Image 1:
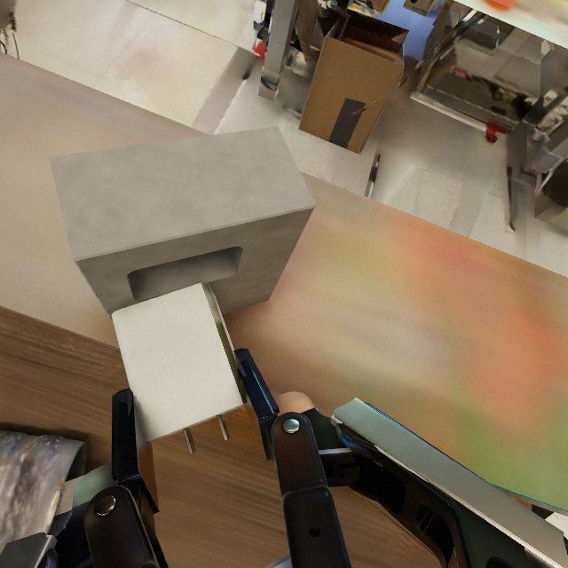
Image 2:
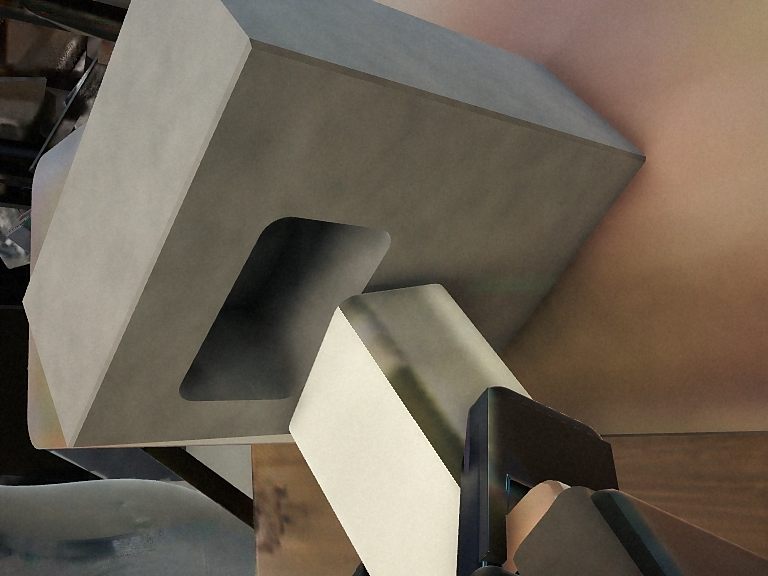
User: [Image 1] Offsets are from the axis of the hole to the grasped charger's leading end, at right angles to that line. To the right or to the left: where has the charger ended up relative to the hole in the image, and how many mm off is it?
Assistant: To the left, 11 mm
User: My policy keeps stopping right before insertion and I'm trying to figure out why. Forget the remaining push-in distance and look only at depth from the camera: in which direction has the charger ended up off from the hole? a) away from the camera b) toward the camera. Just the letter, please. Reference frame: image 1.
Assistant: a
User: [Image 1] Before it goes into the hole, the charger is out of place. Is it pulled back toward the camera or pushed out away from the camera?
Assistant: Pushed out
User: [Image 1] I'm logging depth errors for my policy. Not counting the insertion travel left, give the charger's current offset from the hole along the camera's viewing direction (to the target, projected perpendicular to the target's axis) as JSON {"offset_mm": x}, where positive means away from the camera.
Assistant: {"offset_mm": 21}
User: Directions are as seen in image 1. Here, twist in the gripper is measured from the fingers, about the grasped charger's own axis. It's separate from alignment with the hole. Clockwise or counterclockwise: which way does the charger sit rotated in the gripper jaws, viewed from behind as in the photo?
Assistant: Counterclockwise
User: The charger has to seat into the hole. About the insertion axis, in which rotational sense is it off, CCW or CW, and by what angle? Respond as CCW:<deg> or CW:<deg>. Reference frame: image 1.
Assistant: CCW:12.4
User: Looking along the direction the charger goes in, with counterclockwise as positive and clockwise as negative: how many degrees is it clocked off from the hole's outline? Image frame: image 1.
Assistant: 12.4°
